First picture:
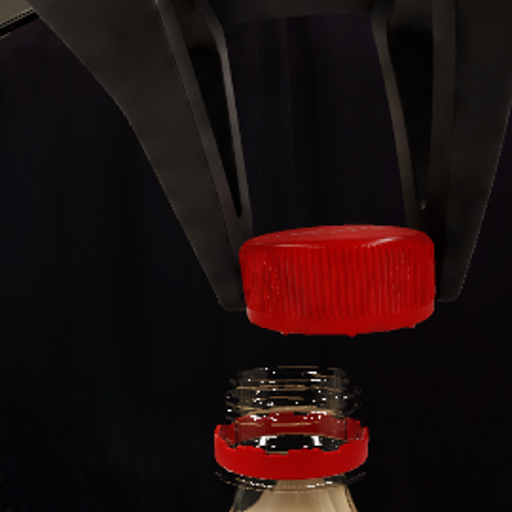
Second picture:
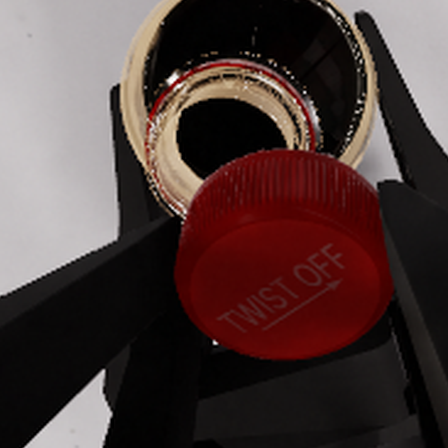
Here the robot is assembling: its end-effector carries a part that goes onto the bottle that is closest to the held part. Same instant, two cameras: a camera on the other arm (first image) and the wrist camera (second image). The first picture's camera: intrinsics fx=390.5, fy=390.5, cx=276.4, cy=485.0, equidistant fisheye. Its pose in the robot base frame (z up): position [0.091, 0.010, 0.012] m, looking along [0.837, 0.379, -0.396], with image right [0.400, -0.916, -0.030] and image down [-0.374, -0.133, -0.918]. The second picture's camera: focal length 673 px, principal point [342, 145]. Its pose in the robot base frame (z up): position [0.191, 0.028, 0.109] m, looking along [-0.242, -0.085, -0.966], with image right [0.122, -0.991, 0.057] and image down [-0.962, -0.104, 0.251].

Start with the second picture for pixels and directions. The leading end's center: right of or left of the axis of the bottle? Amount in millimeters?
Right, 12 mm
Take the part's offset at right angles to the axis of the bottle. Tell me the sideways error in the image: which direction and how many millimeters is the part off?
Right, 12 mm
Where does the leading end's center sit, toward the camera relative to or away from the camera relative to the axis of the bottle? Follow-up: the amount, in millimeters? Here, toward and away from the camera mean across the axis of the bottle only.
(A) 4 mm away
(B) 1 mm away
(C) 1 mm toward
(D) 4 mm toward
A
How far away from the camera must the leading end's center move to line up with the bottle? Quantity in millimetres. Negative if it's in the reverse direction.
-4
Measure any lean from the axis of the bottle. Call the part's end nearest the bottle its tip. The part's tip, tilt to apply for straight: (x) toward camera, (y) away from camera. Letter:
y
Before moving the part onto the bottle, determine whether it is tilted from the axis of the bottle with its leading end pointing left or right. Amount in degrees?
Left, 4°
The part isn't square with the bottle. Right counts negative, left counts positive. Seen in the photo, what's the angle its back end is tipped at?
-4°
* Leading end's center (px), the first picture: [340, 306]
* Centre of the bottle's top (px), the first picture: [289, 371]
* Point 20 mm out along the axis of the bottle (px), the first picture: [287, 266]
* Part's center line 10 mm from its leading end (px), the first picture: [335, 246]
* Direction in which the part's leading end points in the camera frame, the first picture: [0.13, 0.74, 0.66]
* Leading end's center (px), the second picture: [287, 231]
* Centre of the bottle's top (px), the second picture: [223, 165]
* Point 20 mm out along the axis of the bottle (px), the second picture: [206, 207]
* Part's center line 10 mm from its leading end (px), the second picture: [286, 279]
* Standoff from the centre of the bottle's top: 12 mm
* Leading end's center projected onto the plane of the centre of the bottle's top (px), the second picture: [289, 204]
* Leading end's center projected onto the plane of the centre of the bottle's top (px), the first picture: [340, 377]
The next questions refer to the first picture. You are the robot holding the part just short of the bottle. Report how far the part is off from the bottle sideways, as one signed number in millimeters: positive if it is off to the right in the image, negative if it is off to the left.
+9 mm
